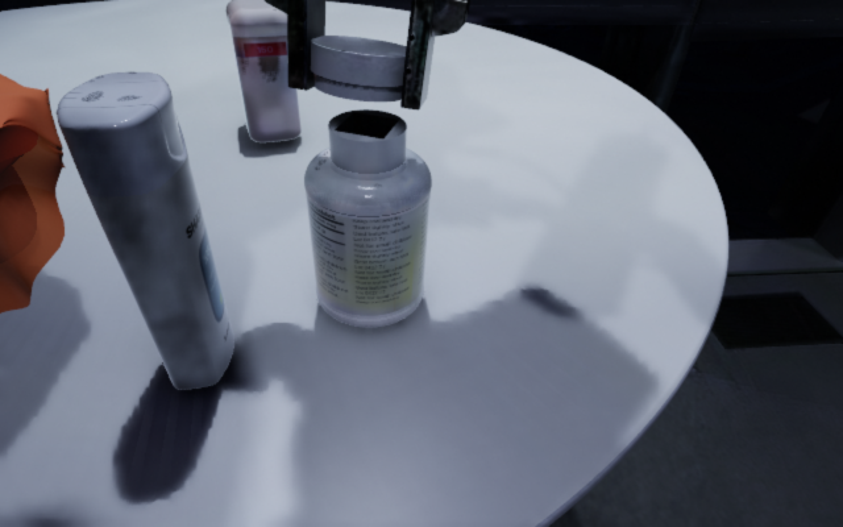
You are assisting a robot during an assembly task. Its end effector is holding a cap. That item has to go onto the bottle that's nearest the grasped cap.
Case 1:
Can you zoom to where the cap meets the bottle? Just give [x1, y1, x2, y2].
[280, 0, 470, 190]
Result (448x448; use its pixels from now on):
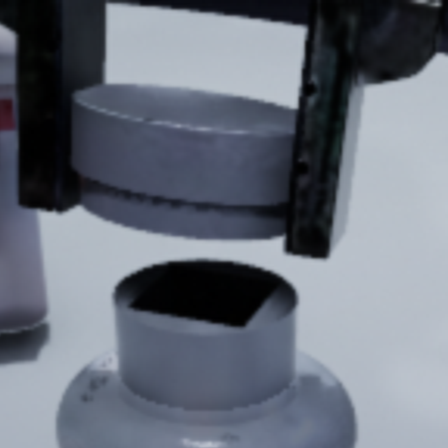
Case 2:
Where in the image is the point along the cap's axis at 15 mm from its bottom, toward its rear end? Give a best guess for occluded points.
x=196, y=116
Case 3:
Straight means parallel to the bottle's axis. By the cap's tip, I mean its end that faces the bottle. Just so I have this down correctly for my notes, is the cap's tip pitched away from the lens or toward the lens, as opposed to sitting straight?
Toward
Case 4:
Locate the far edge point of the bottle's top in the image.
x=204, y=259
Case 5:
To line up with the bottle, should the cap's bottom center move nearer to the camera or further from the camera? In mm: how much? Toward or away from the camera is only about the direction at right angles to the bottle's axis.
Nearer, 2.0 mm
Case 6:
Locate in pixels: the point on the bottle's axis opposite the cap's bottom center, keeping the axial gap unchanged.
x=204, y=215
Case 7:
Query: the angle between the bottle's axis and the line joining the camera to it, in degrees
66.9°
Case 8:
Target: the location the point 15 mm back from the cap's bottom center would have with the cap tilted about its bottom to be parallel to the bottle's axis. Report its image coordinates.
x=188, y=117
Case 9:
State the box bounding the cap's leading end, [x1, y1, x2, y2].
[80, 185, 298, 241]
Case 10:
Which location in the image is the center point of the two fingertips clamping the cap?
x=188, y=229
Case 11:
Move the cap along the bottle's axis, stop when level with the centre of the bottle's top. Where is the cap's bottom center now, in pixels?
x=192, y=289
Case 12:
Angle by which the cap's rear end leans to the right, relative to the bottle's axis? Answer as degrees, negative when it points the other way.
+5.0
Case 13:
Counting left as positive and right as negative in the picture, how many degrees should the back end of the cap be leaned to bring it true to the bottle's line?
5.0°
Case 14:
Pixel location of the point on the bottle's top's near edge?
x=207, y=334
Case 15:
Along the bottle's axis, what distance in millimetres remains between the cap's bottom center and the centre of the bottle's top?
13.8 mm
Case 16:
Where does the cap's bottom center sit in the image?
x=190, y=211
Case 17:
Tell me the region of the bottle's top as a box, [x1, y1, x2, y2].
[112, 259, 298, 334]
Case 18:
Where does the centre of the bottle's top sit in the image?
x=206, y=294
